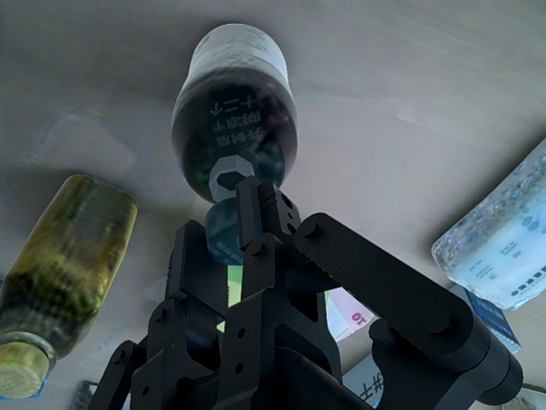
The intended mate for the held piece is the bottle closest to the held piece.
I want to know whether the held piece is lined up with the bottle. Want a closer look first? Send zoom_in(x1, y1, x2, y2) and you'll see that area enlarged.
zoom_in(180, 140, 310, 270)
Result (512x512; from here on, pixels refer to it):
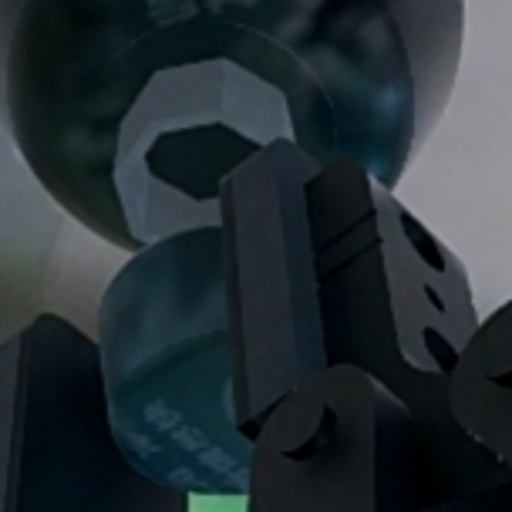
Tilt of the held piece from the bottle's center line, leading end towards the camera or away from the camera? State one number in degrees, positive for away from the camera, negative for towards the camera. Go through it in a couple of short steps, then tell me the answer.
If it were straight, the held piece would be seen about 34° from end-on
It's seen about 43° from end-on
Its back end leans 43 - 34 = 9° away from the camera, so its leading end points towards the camera
Final answer: -9
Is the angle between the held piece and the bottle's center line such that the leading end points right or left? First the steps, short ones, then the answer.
Leading end at [220, 311]
10 mm back along its center line: [232, 382]
If it were straight, that would be at [218, 370]
The difference has a component of 14.7 px right
At about 10.54 px/mm, that's 14.7 / 10.54 = 1.4 mm
Its back end leans asin(1.4 / 10) = 8° that way, so its leading end points left
Final answer: Left
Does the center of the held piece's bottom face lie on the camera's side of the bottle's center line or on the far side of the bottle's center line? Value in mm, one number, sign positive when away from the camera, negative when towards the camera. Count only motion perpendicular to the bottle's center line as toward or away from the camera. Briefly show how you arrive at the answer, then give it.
Leading end at [220, 311], bottle at [206, 190]
Gap along the axis ≈ 18.5 mm
Pushed straight on, it lands at [224, 214]
Its miss has a component of 23.4 px away from the camera
Scale that way ≈ 8.01 px/mm
Offset = 23.4 / 8.01 = 2.9 mm
Final answer: 2.9
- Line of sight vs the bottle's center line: 31°
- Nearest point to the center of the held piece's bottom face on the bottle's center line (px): [200, 285]
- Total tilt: 12°
